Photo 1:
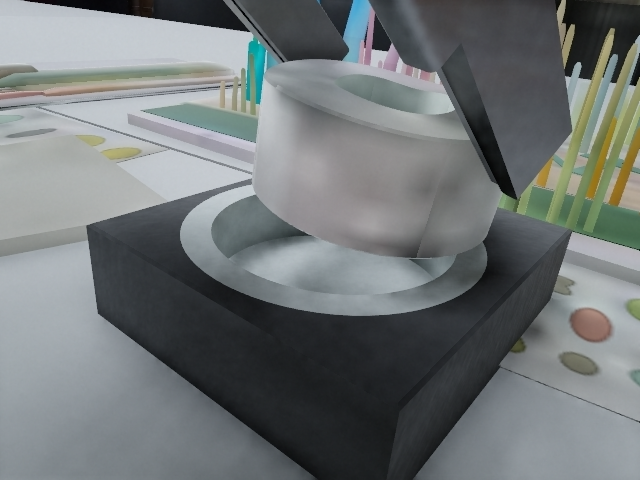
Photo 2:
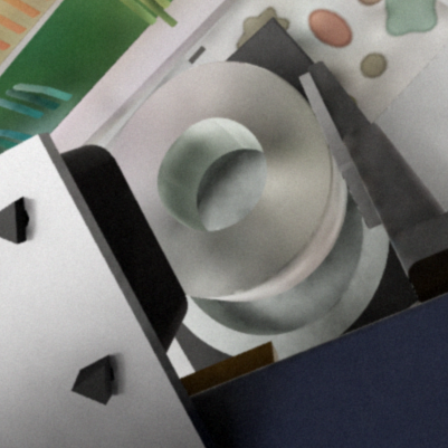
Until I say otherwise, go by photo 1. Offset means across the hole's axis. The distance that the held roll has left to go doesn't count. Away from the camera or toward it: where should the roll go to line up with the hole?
Toward it

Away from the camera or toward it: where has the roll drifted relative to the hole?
Away from it

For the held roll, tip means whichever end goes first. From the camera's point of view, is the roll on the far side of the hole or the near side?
The far side

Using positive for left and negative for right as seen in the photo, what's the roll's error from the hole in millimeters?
-8.7 mm

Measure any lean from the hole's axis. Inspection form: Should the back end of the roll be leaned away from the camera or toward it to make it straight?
The back end should be leaned 2.7° away from the camera.

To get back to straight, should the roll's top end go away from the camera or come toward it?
Away

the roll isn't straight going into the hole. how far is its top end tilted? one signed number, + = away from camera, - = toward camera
-2.7°

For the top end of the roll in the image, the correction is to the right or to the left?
left

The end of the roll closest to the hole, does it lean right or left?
It leans left.
